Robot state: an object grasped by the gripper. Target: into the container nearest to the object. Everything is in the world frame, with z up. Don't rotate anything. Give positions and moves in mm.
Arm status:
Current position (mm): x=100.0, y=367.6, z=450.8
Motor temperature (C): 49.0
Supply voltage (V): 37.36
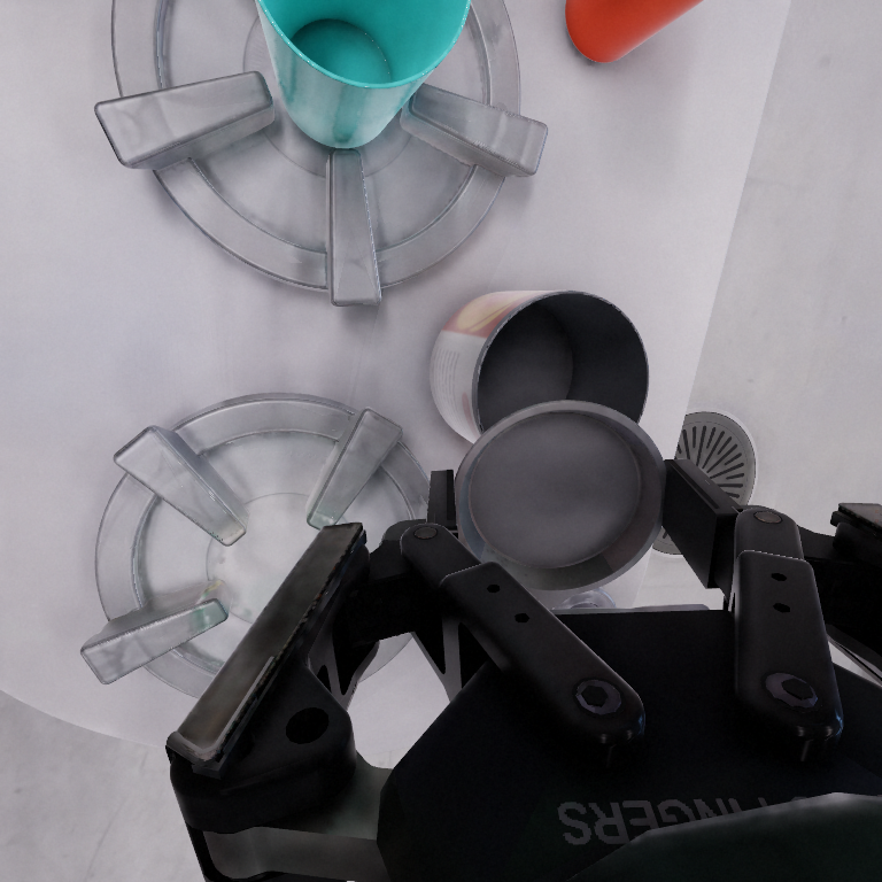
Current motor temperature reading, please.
49.0 C

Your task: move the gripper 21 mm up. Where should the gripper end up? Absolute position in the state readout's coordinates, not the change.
x=100.0, y=367.6, z=471.8
